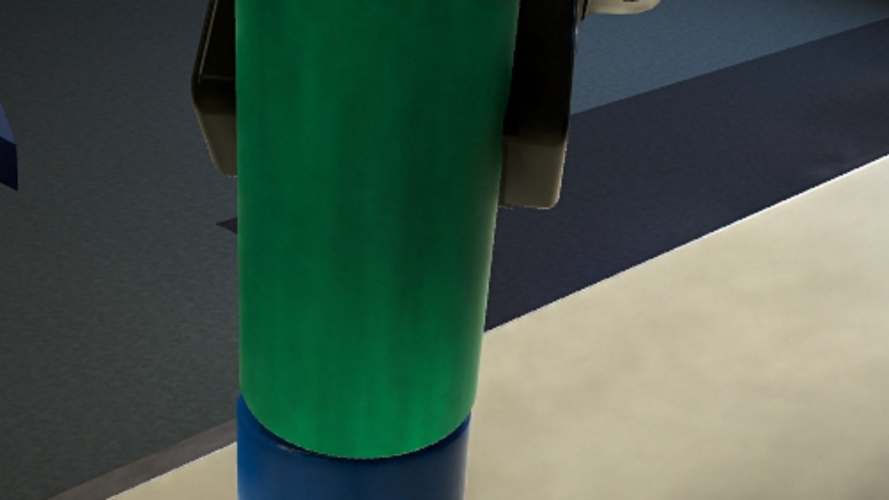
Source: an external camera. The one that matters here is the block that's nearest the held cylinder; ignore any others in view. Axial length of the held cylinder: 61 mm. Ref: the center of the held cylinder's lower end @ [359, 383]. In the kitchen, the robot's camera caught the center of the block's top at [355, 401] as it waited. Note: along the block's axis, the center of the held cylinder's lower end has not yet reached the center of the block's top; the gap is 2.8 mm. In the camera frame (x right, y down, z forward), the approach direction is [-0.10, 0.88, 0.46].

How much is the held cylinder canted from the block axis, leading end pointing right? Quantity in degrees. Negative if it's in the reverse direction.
-1
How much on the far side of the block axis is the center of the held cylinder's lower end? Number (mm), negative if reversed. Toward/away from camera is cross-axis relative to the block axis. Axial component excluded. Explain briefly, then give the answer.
Leading end at [359, 383], block at [355, 401]
Gap along the axis ≈ 2.8 mm
Pushed straight on, it lands at [359, 403]
Its miss has a component of 1.7 px closer to the camera
Scale that way ≈ 3.78 px/mm
Offset = 1.7 / 3.78 = 0.4 mm
=> -0.4
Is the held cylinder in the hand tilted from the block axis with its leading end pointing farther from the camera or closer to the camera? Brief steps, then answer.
If it were straight, the held cylinder would be seen about 62° from end-on
It's seen about 51° from end-on
Its top leans 62 - 51 = 11° closer to the camera, so its leading end points farther from the camera
=> farther
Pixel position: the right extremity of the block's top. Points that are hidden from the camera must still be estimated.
[472, 404]
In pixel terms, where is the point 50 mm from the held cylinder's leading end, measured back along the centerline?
[377, 20]
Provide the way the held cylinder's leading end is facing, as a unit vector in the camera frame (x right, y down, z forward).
[-0.14, 0.78, 0.61]
